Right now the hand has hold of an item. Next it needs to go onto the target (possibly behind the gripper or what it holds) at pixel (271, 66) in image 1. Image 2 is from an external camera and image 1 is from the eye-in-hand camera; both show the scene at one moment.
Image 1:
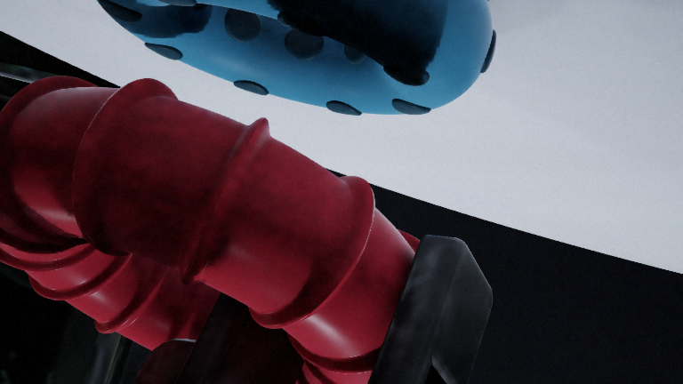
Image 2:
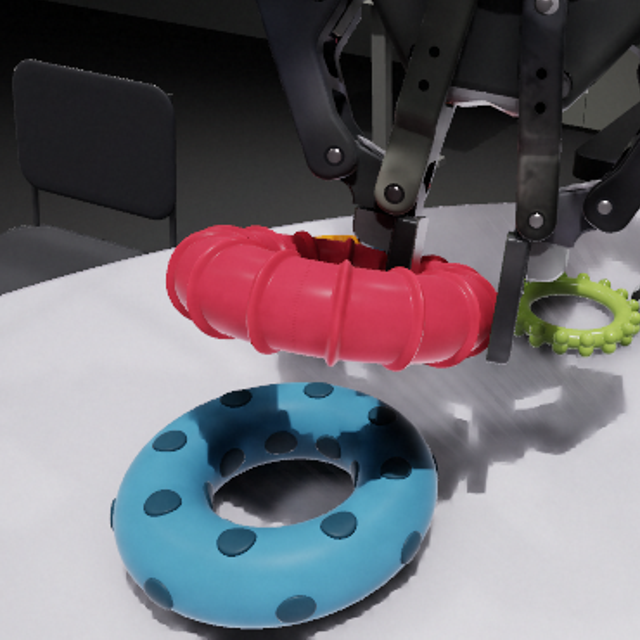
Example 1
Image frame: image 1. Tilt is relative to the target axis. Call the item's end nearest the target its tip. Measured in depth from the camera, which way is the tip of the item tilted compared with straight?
Away from the camera
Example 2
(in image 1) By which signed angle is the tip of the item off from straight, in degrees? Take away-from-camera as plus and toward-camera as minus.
+20°
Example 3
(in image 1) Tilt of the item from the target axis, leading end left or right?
right
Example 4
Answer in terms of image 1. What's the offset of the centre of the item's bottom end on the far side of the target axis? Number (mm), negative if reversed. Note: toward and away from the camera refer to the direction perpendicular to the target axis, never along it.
-20
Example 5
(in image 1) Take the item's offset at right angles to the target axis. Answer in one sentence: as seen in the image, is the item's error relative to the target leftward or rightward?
Its error is rightward.
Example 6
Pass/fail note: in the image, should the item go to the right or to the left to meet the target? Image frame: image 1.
To the left
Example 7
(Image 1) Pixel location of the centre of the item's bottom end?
(236, 207)
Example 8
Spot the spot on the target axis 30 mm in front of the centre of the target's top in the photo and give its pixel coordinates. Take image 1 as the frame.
(237, 188)
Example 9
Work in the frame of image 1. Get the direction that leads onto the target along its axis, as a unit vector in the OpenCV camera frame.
[0.26, -0.96, 0.10]
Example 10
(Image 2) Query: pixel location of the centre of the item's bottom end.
(335, 337)
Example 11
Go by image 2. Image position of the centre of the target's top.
(282, 453)
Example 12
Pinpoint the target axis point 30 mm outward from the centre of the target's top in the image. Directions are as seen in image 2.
(276, 373)
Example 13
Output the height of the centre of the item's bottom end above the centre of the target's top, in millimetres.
35 mm
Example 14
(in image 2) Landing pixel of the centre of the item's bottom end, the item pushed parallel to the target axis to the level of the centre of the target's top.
(337, 428)
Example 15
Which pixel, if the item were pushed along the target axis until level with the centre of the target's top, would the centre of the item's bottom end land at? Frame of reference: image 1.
(282, 45)
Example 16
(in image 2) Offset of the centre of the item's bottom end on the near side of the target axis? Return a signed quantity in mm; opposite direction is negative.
-9
